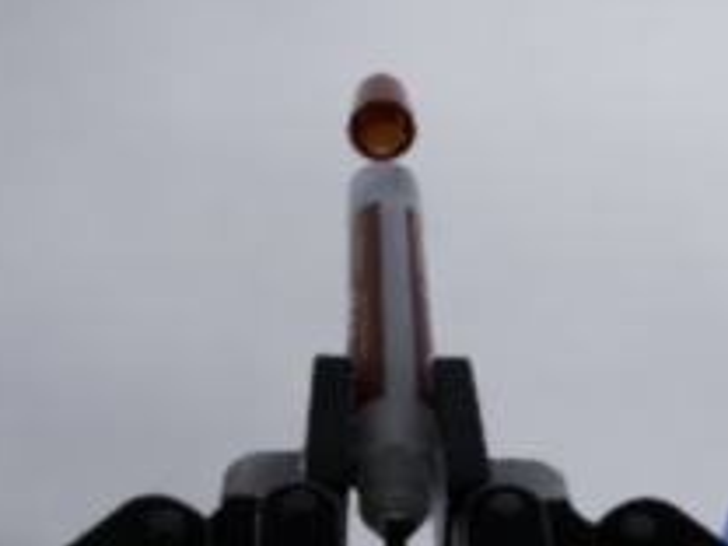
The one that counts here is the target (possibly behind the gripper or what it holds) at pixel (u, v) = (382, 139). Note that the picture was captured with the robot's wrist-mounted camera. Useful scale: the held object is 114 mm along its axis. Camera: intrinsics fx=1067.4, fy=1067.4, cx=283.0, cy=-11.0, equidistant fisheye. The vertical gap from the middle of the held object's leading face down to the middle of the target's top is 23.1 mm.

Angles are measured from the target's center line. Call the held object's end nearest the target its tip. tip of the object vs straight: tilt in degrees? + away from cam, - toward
-4°
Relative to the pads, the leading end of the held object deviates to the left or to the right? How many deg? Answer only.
0°
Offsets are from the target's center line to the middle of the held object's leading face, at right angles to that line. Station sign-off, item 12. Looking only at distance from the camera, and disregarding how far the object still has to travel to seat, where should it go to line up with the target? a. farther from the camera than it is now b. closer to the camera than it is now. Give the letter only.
b
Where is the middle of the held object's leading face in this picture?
(383, 192)
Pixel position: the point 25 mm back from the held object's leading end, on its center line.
(386, 251)
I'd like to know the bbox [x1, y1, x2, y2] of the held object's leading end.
[347, 160, 420, 222]
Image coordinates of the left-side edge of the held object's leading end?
(347, 193)
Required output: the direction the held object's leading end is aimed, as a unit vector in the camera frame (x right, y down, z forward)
[0.06, -0.36, 0.93]
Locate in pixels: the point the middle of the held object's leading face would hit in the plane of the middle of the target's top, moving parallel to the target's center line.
(382, 150)
